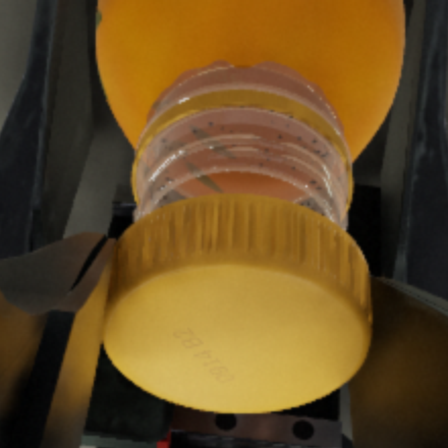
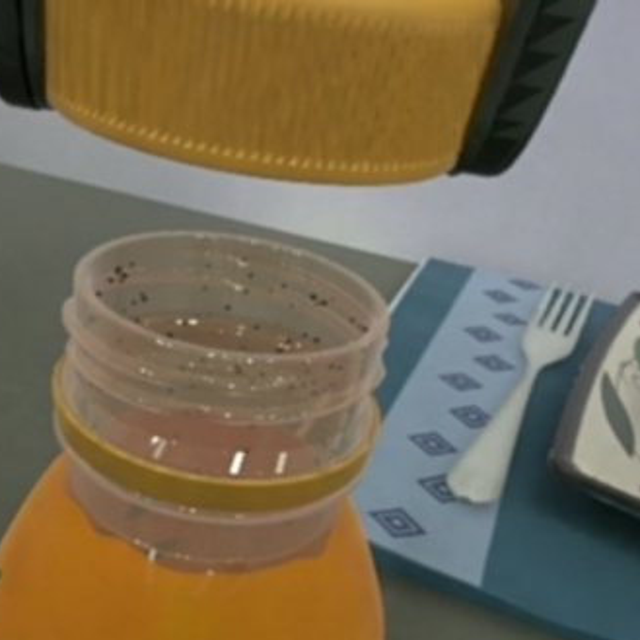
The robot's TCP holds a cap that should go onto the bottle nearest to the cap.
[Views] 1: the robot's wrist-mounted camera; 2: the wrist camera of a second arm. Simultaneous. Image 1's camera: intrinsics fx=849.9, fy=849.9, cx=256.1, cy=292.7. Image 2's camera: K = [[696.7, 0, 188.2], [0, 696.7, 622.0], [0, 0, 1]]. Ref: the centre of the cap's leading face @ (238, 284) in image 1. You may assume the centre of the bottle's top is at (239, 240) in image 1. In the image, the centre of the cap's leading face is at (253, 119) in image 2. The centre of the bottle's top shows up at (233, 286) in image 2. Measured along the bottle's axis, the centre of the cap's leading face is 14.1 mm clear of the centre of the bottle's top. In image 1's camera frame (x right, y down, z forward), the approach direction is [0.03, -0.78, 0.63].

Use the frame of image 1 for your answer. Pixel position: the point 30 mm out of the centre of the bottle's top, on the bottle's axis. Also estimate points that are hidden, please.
(231, 389)
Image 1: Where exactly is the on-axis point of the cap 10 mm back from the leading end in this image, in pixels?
(235, 337)
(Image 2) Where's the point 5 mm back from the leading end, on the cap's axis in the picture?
(263, 55)
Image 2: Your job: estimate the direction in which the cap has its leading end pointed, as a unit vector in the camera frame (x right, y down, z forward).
[-0.12, 0.68, 0.73]
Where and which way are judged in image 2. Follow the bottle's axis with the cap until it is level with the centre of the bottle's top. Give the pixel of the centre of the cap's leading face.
(232, 268)
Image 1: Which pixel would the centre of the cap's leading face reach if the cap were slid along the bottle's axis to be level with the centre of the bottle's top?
(241, 219)
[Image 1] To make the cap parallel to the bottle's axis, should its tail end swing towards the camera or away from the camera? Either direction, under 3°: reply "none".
none
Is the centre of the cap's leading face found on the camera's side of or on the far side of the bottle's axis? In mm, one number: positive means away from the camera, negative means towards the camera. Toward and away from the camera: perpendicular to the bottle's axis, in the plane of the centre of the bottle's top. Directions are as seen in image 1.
-5.2
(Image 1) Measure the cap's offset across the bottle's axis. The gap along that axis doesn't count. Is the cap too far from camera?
No
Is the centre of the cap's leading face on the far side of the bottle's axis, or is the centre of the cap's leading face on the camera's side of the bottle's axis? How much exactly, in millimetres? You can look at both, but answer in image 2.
far side, 5.2 mm
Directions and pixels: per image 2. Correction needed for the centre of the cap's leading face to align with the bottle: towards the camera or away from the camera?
towards
